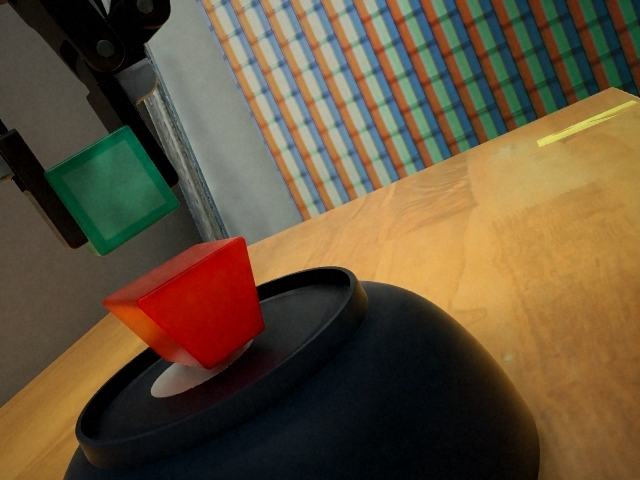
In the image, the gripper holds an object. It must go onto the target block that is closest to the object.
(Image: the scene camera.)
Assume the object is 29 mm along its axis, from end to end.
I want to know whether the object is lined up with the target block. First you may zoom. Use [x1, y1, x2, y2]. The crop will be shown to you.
[40, 90, 370, 420]
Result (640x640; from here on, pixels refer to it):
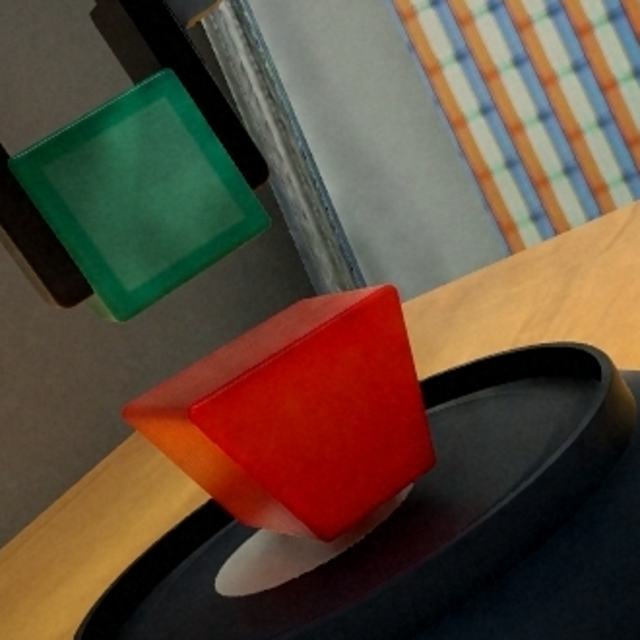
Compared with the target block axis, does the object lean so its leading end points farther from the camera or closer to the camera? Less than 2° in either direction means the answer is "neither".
neither
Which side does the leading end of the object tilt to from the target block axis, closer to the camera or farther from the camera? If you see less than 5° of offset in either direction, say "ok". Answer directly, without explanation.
ok
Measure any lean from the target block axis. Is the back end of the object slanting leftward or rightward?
It slants leftward.
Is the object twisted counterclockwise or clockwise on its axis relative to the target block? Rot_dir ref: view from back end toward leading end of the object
clockwise
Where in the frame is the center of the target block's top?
(252, 346)
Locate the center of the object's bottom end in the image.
(185, 274)
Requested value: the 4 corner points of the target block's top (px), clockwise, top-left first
(116, 409), (303, 297), (395, 280), (185, 409)
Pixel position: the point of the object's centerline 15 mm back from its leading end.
(132, 197)
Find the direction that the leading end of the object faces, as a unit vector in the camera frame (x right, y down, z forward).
[0.50, 0.83, 0.25]
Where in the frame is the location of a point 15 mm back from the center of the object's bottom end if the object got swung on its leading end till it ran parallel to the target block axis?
(139, 193)
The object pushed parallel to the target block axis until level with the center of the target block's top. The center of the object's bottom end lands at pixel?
(232, 356)
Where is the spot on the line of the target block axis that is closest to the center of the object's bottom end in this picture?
(205, 264)
